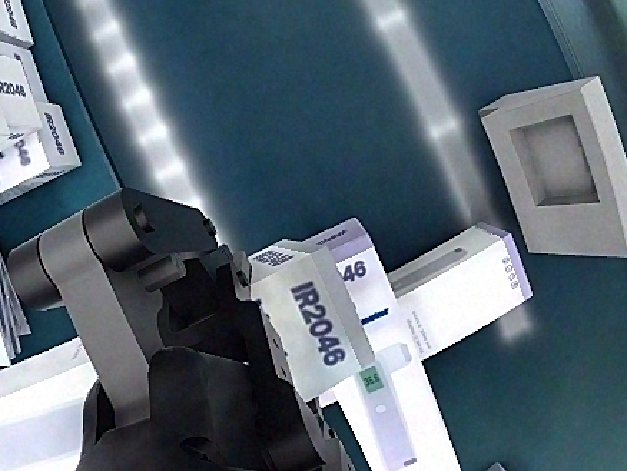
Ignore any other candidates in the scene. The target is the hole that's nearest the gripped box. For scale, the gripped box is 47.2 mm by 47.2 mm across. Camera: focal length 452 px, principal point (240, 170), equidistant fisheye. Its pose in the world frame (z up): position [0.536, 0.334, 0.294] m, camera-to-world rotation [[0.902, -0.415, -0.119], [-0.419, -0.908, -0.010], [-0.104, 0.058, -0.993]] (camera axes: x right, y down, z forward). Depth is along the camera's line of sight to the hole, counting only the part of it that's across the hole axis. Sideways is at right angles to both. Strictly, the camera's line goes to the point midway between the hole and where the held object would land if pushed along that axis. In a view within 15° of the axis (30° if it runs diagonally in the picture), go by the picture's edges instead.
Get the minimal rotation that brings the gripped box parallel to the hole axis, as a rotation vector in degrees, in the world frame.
[0, -1, 0]
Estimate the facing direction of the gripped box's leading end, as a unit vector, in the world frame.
[0.94, 0.00, -0.35]
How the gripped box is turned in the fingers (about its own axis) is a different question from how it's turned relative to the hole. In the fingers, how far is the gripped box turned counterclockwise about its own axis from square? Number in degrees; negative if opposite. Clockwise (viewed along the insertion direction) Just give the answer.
2
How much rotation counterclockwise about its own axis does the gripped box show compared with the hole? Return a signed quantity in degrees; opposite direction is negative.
0
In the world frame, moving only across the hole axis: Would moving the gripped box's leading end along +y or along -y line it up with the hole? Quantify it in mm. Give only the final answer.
-y, 9 mm
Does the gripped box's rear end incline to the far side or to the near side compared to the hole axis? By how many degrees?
Near side, 1°
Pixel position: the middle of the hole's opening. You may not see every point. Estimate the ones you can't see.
(552, 164)
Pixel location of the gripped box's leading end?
(328, 294)
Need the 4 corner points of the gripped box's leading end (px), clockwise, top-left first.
(285, 238), (328, 244), (377, 359), (327, 330)
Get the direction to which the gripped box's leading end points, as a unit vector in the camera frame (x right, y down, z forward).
[0.88, -0.41, 0.23]
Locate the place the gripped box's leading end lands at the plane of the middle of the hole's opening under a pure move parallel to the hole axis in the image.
(547, 148)
